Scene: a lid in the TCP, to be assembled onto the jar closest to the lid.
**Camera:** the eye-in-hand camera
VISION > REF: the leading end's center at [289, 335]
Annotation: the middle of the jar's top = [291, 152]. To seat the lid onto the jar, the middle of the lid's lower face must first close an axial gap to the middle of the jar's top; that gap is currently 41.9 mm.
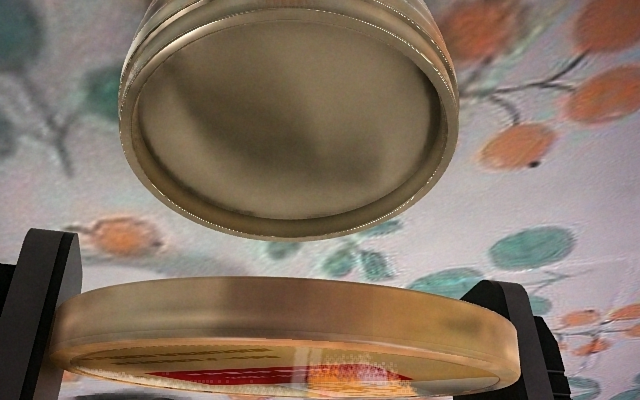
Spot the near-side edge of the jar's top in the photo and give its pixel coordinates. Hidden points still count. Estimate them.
[291, 7]
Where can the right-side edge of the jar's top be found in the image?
[455, 152]
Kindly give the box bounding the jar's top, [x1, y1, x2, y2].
[117, 9, 460, 242]
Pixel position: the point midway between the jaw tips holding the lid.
[287, 271]
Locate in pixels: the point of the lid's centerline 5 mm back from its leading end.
[287, 365]
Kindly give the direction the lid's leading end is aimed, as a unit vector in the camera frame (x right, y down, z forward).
[0.03, -0.92, 0.40]
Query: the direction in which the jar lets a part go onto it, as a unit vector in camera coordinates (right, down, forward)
[-0.03, -0.80, 0.60]
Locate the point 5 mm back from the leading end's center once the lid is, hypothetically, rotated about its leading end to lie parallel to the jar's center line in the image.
[289, 363]
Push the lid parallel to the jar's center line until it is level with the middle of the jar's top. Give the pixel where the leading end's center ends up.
[289, 154]
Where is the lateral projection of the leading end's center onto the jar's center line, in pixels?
[292, 334]
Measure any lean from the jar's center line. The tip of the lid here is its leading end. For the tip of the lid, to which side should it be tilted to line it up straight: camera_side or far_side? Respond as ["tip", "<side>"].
["tip", "far_side"]
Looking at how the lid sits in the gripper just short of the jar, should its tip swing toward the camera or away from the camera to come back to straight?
Its tip should swing 14° away from the camera.
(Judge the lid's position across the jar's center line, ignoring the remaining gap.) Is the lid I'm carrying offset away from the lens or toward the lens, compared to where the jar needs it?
It's offset away from the lens.
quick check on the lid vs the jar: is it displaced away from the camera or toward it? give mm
away from the camera, 0.6 mm
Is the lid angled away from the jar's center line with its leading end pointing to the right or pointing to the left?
right
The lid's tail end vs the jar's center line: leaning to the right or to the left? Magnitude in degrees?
3° left
